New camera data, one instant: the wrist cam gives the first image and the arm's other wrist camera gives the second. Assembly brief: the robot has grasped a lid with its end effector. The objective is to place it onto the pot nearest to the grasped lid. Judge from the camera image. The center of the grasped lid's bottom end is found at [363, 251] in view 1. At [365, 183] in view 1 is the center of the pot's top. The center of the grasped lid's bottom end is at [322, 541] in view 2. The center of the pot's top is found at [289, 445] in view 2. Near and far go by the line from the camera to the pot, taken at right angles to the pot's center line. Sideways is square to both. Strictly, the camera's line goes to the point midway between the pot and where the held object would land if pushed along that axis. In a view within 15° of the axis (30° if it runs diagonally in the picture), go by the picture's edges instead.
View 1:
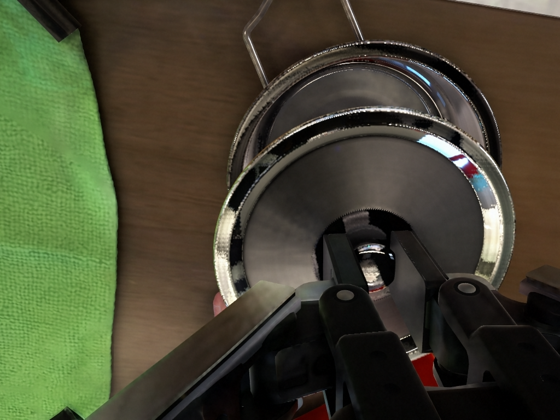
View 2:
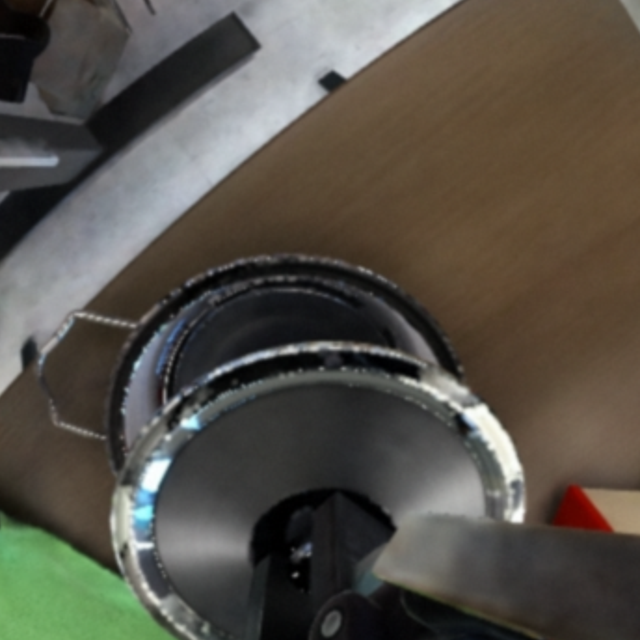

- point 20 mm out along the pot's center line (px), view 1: [376, 207]
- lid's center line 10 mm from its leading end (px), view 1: [370, 267]
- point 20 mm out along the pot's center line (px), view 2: [291, 487]
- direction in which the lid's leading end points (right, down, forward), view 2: [-0.05, -0.32, 0.94]
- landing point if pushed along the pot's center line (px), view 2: [315, 483]
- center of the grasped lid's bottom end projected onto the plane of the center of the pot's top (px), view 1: [351, 216]
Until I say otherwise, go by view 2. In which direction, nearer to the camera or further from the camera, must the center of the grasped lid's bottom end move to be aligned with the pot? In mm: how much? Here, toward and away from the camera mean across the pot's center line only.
nearer, 12.8 mm
